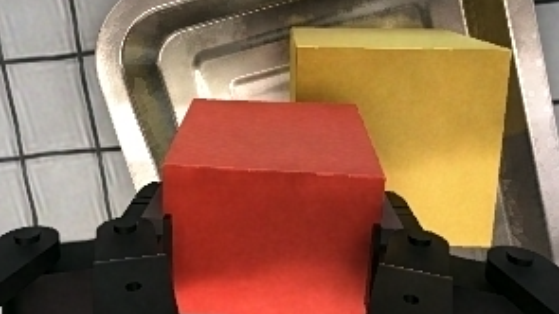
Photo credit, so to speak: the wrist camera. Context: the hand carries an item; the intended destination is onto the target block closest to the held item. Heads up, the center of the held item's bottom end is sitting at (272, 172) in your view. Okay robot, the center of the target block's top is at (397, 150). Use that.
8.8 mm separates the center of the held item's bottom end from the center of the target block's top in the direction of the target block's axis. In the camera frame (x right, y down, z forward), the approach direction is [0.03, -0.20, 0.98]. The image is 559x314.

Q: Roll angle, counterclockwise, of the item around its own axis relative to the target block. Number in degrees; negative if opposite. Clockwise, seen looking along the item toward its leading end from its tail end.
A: -1

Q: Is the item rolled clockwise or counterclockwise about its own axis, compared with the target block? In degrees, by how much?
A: Clockwise, 1°

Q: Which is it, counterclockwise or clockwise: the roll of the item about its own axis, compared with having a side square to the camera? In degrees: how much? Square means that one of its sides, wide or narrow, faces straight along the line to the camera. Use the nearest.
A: Clockwise, 1°

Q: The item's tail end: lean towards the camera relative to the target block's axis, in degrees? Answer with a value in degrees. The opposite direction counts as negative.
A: -6

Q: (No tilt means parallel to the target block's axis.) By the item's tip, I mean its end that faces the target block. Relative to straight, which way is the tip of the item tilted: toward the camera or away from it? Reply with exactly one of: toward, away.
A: toward
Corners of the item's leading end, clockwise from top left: (193, 97), (357, 103), (345, 241), (194, 235)
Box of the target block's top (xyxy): [290, 45, 513, 248]
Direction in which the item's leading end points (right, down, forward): [0.03, -0.31, 0.95]
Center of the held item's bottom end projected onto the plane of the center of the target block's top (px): (272, 163)
